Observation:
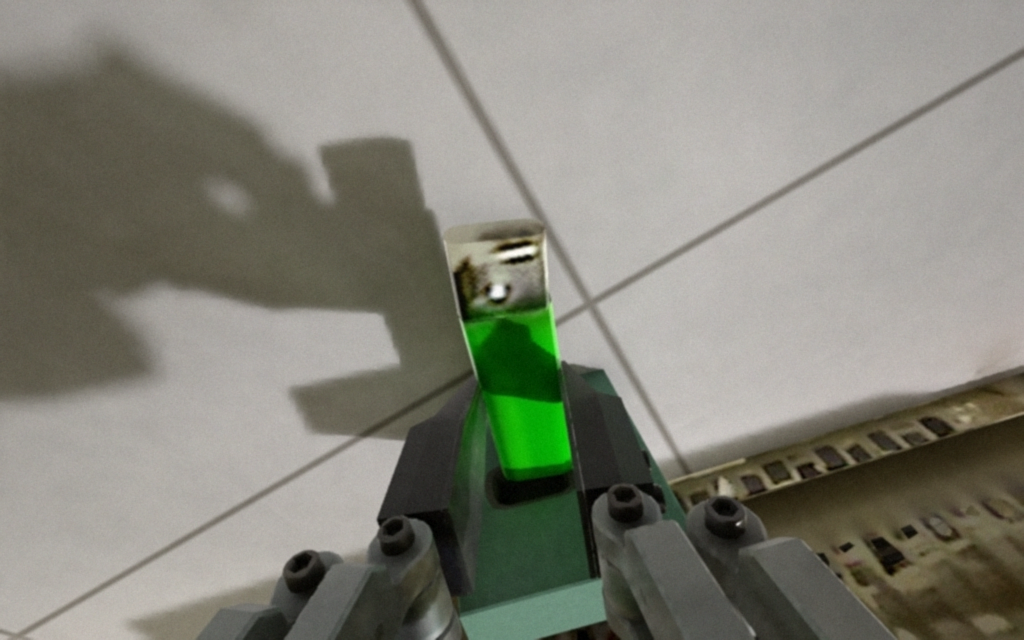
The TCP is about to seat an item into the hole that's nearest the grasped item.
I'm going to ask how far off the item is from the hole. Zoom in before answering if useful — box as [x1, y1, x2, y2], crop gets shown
[330, 240, 690, 600]
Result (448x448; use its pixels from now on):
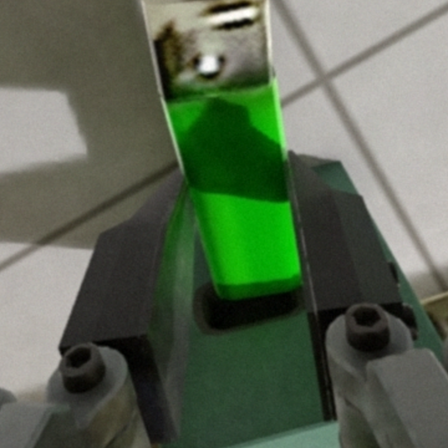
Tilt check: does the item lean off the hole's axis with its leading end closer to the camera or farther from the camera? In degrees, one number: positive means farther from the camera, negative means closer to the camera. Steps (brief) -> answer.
If it were straight, the item would be seen about 40° from end-on
It's seen about 40° from end-on
Its back end leans 40 - 40 = 0°
Answer: 0
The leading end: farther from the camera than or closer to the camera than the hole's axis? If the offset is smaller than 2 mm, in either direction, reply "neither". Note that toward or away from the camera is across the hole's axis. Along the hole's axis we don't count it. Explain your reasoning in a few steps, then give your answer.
Leading end at (258, 276), hole at (250, 298)
Gap along the axis ≈ 3.8 mm
Pushed straight in, it lands at (260, 285)
Its miss has a component of 10.3 px farther from the camera
Scale that way ≈ 3.19 px/mm
Offset = 10.3 / 3.19 = 3.2 mm
Answer: farther
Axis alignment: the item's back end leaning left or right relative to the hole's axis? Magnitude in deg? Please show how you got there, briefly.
Leading end at (258, 276)
50 mm back along its center line: (228, 120)
If it were straight, that would be at (231, 120)
The difference has a component of 3.3 px left
At about 4.73 px/mm, that's 3.3 / 4.73 = 0.7 mm
Its back end leans asin(0.7 / 50) = 1° that way, so its leading end points right
Answer: left, 1°
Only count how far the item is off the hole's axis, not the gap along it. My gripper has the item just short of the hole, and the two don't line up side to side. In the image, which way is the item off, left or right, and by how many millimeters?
Right, 3.2 mm
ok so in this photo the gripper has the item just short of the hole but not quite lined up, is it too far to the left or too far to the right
too far to the right
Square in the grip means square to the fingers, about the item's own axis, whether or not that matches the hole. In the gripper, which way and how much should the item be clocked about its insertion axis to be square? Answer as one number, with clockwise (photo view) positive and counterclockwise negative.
3°
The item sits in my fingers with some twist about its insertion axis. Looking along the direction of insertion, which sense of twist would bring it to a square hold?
Clockwise
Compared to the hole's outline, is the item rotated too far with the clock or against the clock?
with
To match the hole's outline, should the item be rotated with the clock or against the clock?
against
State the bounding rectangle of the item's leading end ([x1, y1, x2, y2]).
[214, 253, 303, 300]
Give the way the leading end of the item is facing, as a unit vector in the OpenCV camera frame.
[0.16, 0.82, 0.54]
